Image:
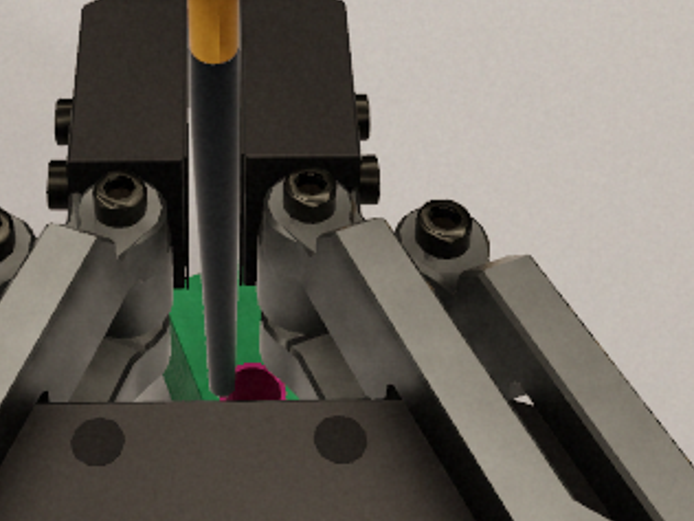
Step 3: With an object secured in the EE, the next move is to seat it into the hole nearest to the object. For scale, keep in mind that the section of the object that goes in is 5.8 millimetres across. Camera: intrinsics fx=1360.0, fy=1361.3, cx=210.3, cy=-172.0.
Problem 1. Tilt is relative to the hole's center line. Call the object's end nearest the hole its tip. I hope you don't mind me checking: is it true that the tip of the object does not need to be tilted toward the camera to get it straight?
No

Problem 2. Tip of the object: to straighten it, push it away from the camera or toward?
Toward

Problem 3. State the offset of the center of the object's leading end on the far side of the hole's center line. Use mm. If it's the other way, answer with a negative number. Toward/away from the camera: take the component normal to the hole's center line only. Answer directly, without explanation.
-2.2
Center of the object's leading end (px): (222, 386)
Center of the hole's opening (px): (252, 393)
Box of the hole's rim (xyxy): [224, 367, 280, 419]
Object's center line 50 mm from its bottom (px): (219, 253)
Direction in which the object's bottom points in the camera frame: [0.02, 0.74, 0.67]
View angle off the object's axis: 25.8°
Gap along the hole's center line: 5.9 mm
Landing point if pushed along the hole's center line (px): (222, 402)
